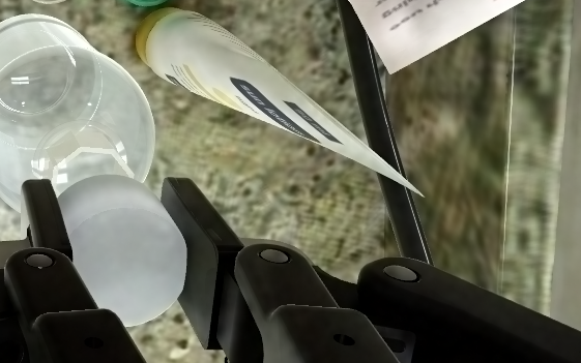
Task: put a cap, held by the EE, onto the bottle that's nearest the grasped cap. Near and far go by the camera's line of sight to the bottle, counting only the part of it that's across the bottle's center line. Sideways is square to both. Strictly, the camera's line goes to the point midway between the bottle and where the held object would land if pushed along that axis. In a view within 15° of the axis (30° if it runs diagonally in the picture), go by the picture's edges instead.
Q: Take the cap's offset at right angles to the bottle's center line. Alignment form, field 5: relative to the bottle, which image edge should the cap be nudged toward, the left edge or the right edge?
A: Right edge

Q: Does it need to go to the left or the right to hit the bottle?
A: right

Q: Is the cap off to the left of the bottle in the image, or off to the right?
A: It's off to the left.
